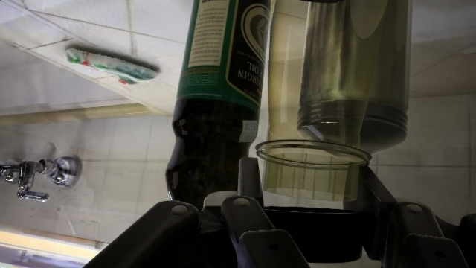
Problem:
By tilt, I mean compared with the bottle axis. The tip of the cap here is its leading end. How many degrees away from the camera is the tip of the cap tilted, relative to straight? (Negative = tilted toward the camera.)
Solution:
-6.9°
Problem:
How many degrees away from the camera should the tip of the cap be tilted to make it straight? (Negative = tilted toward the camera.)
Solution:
6.9°
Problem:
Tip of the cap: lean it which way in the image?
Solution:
Right
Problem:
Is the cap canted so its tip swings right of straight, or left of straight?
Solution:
Left
